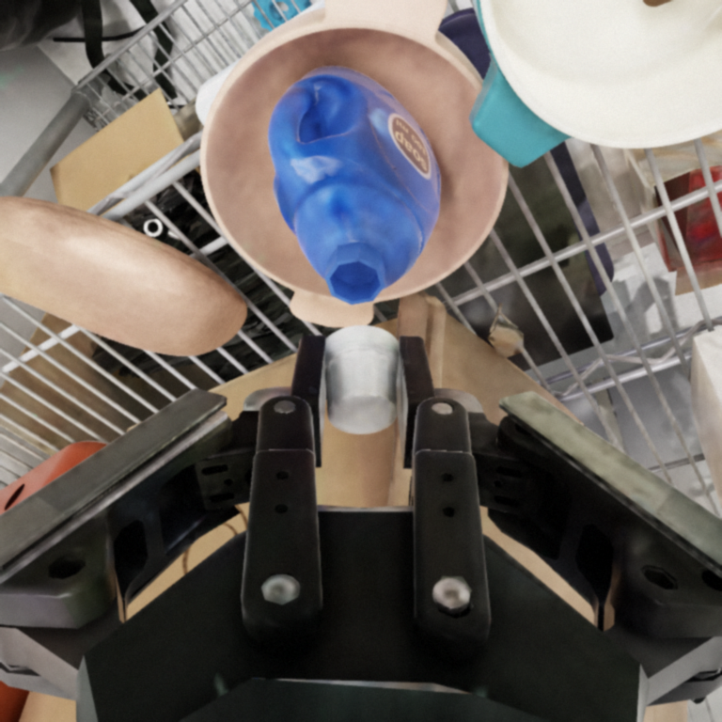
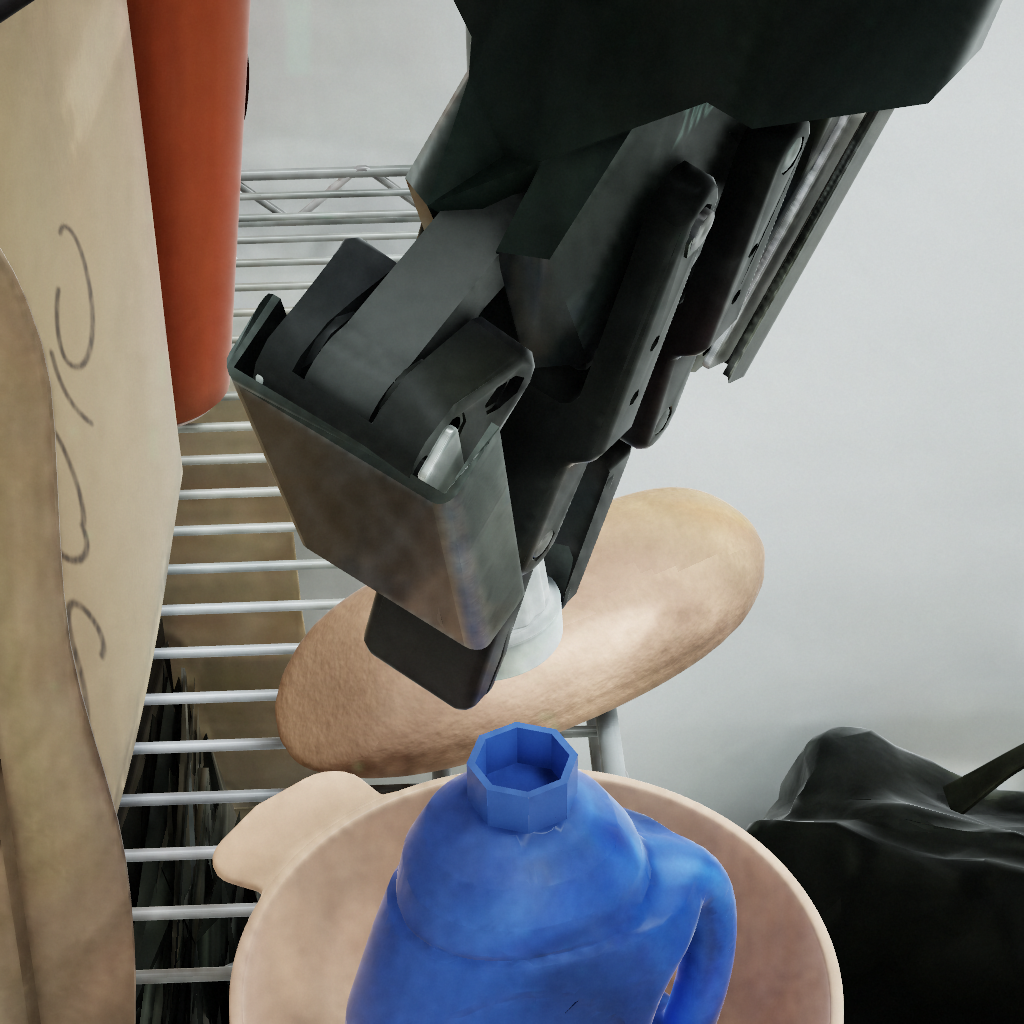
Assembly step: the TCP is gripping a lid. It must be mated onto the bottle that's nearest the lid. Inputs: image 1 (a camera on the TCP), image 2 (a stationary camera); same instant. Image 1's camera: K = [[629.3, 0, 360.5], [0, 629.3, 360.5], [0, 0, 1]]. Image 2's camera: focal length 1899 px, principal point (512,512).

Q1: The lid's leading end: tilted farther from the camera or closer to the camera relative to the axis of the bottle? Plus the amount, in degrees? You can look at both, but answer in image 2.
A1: Farther, 1°
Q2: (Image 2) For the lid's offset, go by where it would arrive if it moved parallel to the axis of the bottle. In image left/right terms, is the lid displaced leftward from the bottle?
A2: Yes
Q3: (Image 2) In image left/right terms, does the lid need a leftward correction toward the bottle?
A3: No
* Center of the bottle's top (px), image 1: (355,281)
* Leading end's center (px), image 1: (359,351)
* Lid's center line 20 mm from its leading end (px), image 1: (362,406)
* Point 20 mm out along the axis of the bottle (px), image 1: (352,323)
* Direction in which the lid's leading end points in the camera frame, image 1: [-0.04, -0.78, 0.63]
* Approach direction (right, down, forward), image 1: [0.04, -0.72, 0.69]
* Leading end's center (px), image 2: (491,635)
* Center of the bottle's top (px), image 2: (522,758)
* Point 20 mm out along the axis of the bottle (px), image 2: (522,670)
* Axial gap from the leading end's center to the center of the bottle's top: 27.8 mm
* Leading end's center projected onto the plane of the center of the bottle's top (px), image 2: (494,759)
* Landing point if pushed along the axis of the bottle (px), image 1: (363,292)
